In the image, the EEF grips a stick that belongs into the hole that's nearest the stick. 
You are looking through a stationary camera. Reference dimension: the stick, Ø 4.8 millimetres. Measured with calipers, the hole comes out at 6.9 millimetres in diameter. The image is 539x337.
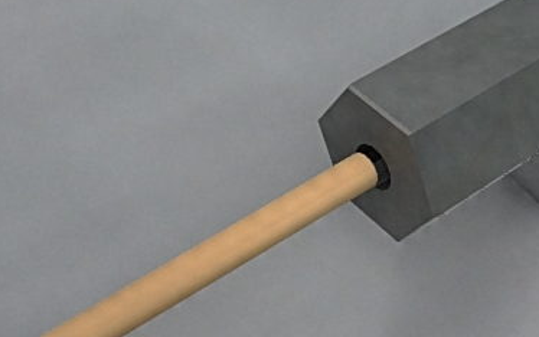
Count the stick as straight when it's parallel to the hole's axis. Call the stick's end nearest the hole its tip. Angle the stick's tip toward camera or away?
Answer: away
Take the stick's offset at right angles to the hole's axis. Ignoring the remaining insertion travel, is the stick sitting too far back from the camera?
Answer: No.
